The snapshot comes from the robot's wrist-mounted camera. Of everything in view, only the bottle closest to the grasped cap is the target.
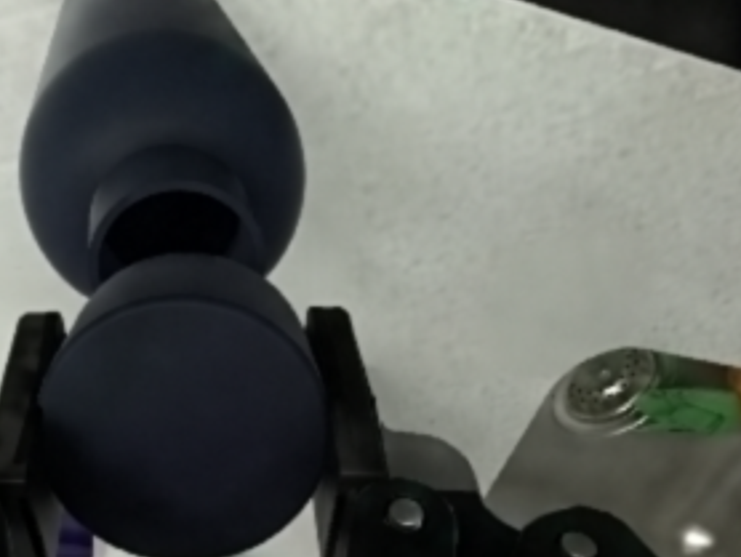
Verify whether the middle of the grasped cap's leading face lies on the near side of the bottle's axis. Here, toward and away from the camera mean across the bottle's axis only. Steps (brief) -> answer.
Leading end at [189, 370], bottle at [178, 266]
Gap along the axis ≈ 30.6 mm
Pushed straight on, it lands at [176, 289]
Its miss has a component of 21.8 px to the far side
Scale that way ≈ 4.38 px/mm
Offset = 21.8 / 4.38 = 5.0 mm
=> No
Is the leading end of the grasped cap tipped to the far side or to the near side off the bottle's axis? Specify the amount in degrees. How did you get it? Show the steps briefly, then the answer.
If it were straight, the grasped cap would be seen about 34° from end-on
It's seen about 21° from end-on
Its back end leans 34 - 21 = 13° to the near side, so its leading end points to the far side
=> Far side, 13 degrees
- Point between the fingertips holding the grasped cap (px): [187, 344]
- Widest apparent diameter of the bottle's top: 180 px
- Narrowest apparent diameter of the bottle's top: 162 px
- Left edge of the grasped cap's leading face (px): [70, 385]
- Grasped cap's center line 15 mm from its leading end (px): [186, 404]
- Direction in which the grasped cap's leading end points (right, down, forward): [-0.01, -0.38, 0.93]
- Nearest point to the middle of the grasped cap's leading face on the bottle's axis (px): [191, 345]
